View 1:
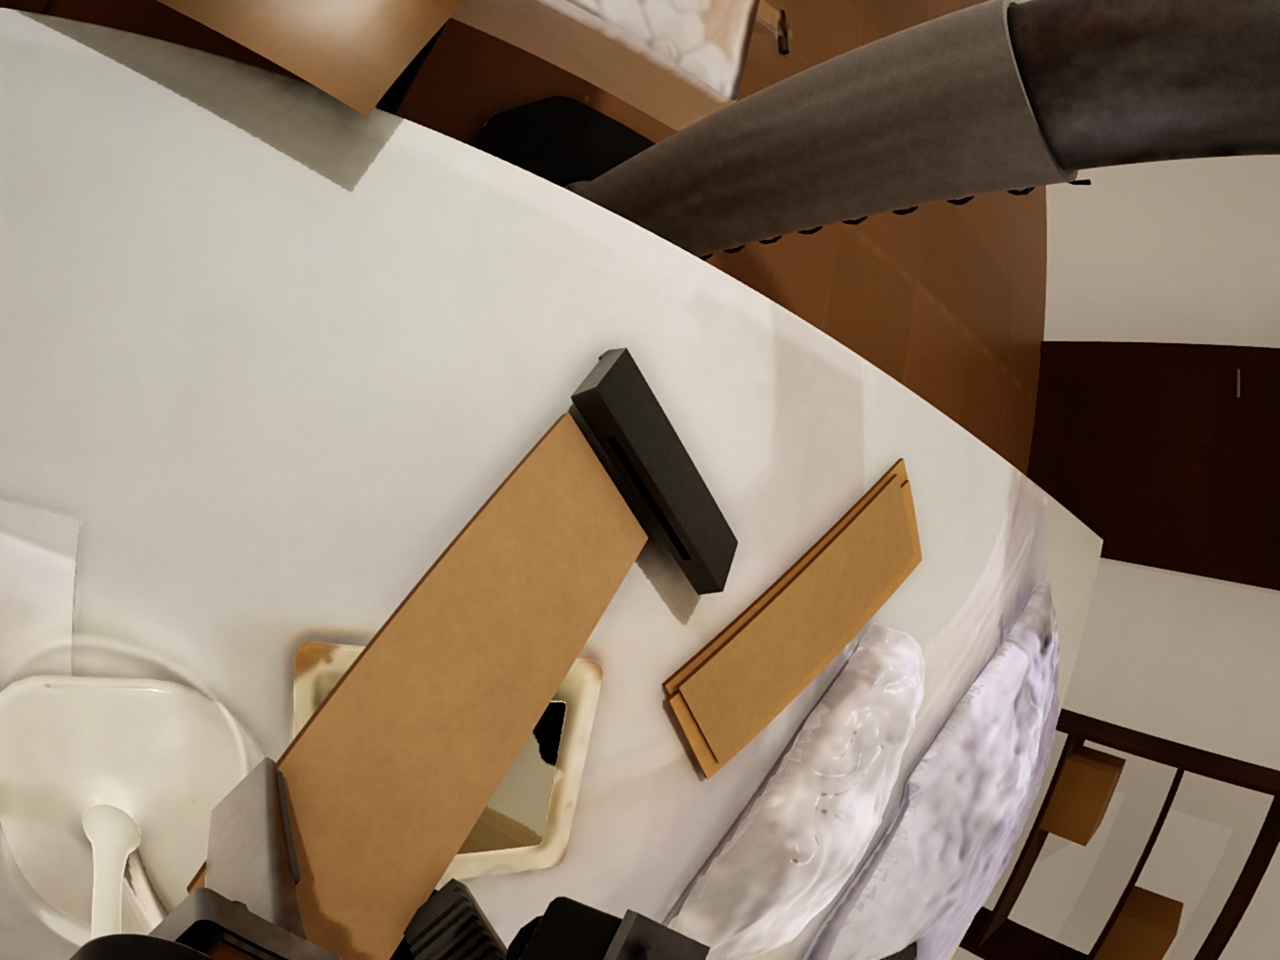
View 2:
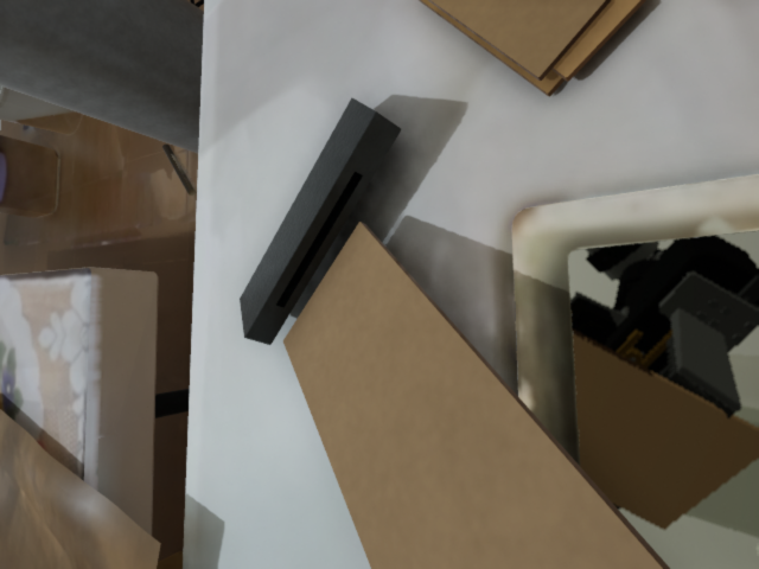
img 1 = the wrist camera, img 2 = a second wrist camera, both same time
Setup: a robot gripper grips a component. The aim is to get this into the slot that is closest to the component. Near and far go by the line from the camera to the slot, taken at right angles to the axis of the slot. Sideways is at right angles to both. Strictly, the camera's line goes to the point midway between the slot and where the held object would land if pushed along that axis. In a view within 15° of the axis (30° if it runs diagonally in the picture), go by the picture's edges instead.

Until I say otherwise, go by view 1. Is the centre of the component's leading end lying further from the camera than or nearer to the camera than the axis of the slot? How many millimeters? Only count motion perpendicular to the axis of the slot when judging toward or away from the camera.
0.8 mm nearer
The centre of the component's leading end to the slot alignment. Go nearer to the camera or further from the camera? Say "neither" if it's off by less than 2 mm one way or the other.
neither
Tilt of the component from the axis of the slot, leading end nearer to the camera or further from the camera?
Nearer
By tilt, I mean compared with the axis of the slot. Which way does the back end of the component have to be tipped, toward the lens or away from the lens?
Toward the lens
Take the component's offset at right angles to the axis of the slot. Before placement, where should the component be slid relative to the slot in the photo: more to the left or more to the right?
It should be slid more to the right.
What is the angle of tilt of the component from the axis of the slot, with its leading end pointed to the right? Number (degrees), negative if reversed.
4
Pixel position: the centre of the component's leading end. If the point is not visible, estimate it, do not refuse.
(607, 478)
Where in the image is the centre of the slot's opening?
(651, 502)
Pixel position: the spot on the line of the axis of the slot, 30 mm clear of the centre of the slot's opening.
(624, 557)
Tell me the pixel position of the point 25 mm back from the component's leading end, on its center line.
(576, 523)
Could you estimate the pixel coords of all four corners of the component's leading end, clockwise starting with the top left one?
(563, 413), (568, 412), (648, 537), (642, 538)
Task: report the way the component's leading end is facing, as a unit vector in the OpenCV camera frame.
[0.42, -0.63, 0.66]
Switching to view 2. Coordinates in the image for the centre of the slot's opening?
(317, 243)
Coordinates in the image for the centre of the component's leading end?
(322, 284)
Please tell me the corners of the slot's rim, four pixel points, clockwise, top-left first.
(355, 171), (362, 175), (283, 307), (275, 305)
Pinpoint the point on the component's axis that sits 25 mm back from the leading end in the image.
(343, 321)
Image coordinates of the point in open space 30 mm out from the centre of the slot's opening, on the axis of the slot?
(336, 281)
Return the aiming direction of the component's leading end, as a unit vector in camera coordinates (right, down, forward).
[-0.41, -0.54, 0.74]
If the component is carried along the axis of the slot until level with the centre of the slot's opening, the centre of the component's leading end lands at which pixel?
(321, 284)
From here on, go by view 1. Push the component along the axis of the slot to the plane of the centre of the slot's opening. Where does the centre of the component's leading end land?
(608, 477)
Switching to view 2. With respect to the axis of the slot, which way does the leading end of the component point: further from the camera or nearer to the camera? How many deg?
5 degrees nearer
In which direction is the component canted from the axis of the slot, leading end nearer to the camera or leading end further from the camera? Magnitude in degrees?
5 degrees nearer
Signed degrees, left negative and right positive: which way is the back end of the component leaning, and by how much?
+4°
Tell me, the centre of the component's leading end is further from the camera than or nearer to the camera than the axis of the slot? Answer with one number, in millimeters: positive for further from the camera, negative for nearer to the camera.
18.1
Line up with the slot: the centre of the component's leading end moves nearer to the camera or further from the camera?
Nearer
